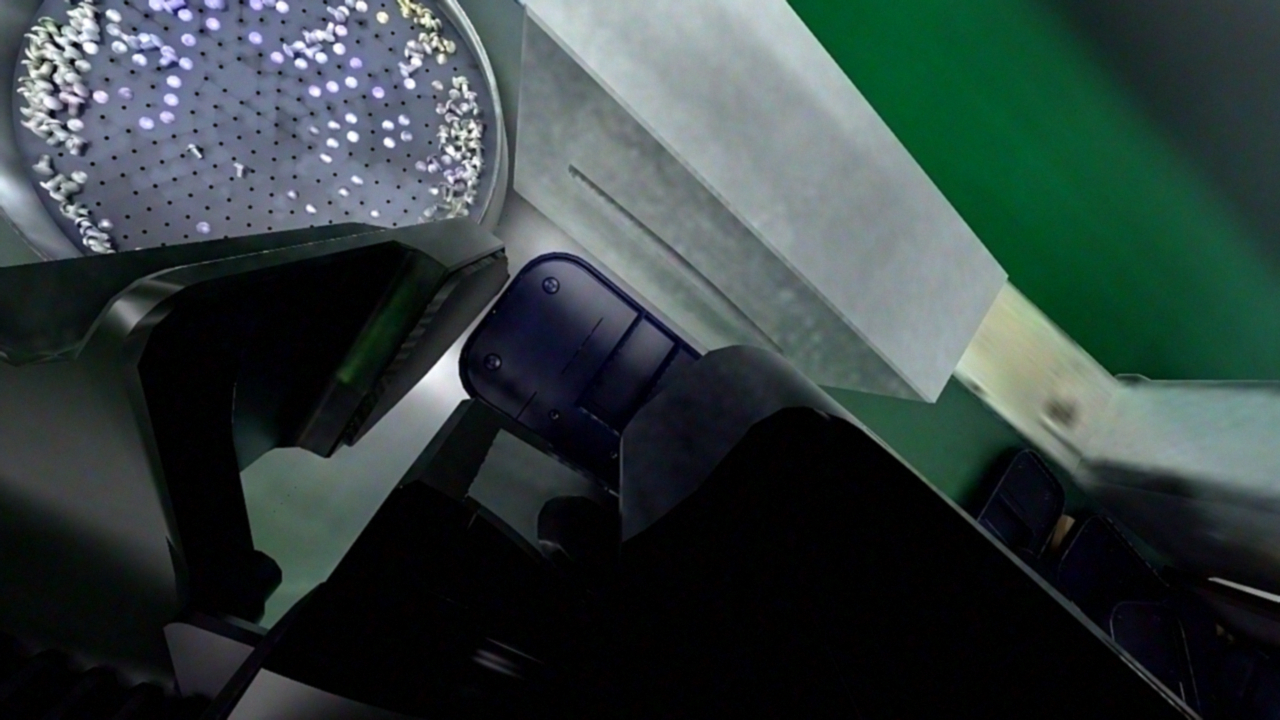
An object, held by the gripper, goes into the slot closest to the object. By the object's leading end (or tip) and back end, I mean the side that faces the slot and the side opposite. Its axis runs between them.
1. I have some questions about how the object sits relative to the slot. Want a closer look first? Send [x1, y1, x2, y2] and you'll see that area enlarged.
[440, 80, 910, 550]
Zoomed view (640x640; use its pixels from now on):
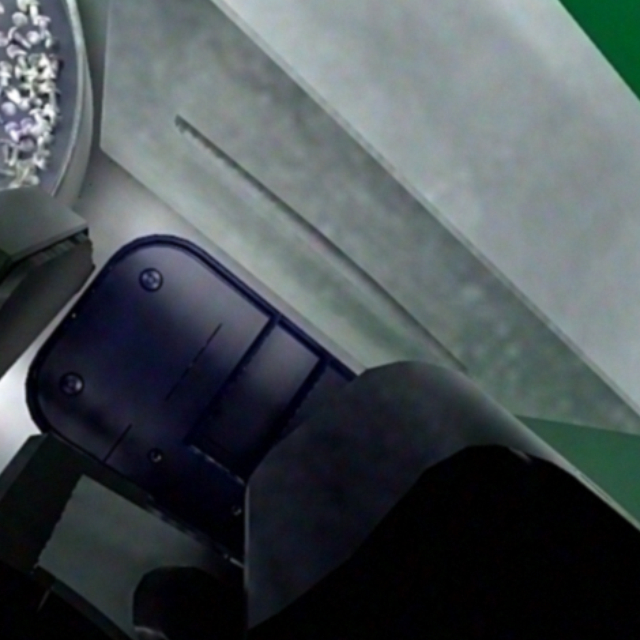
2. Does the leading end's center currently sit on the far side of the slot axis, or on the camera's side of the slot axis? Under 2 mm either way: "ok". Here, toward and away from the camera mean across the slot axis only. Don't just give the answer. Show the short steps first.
Leading end at [303, 331], slot at [339, 260]
Gap along the axis ≈ 12.6 mm
Pushed straight in, it lands at [341, 278]
Its miss has a component of 13.0 px away from the camera
Scale that way ≈ 1.97 px/mm
Offset = 13.0 / 1.97 = 6.6 mm
=> Far side
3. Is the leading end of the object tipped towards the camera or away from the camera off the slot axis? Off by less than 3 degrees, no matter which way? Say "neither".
neither
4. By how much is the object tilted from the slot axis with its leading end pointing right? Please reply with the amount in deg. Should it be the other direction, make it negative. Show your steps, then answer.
Leading end at [303, 331]
30 mm back along its center line: [209, 467]
If it were straight, that would be at [208, 467]
The difference has a component of 1.0 px right
At about 5.65 px/mm, that's 1.0 / 5.65 = 0.2 mm
Its back end leans asin(0.2 / 30) = 0° that way
=> 0
